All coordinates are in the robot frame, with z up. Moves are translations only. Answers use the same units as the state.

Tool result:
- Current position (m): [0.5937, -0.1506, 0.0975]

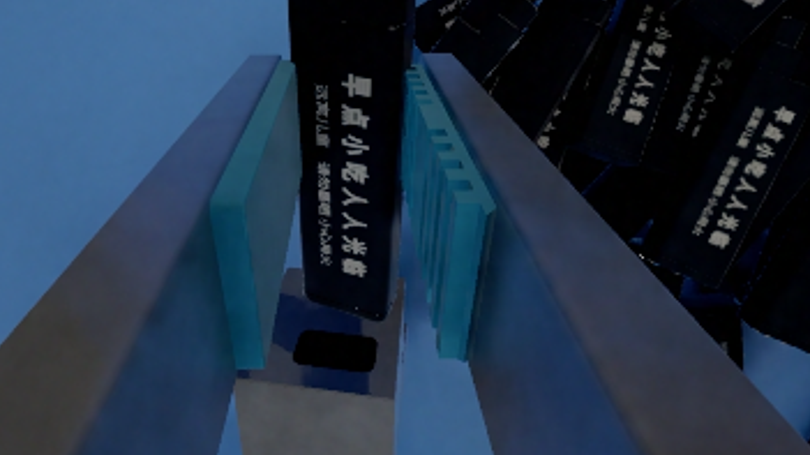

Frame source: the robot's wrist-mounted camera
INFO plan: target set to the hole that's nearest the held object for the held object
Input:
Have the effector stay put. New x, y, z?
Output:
[0.5937, -0.1506, 0.0975]
